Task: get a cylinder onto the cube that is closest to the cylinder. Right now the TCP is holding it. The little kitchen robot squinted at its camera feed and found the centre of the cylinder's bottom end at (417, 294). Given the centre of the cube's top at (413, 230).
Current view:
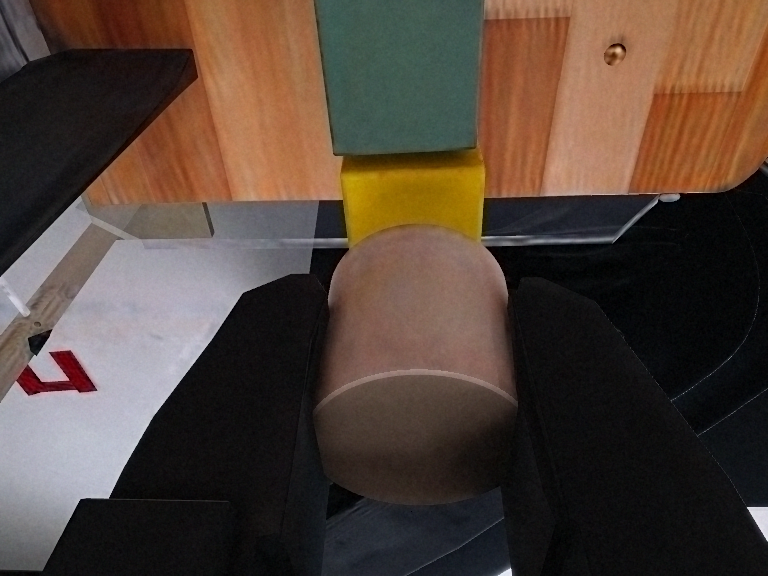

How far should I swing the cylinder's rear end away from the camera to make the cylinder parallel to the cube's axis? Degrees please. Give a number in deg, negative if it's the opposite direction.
0
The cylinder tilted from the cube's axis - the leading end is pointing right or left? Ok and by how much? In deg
Right, 1 degree
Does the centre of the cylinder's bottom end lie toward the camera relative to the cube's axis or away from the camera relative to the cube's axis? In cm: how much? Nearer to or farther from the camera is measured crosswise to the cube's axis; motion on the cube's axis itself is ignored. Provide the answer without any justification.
Toward, 0.66 cm
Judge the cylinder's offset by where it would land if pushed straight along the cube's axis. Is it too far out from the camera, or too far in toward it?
Too far in toward the camera, 6.6 mm.
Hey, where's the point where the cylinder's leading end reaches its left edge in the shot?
(331, 296)
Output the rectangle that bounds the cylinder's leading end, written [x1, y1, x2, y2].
[330, 221, 505, 354]
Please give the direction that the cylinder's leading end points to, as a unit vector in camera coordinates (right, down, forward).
[0.04, -0.64, 0.77]
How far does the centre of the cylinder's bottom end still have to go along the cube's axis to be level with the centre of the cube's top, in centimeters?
2.93 cm
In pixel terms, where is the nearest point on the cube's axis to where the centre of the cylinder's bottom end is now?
(417, 322)
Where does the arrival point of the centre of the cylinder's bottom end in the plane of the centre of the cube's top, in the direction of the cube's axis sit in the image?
(413, 203)
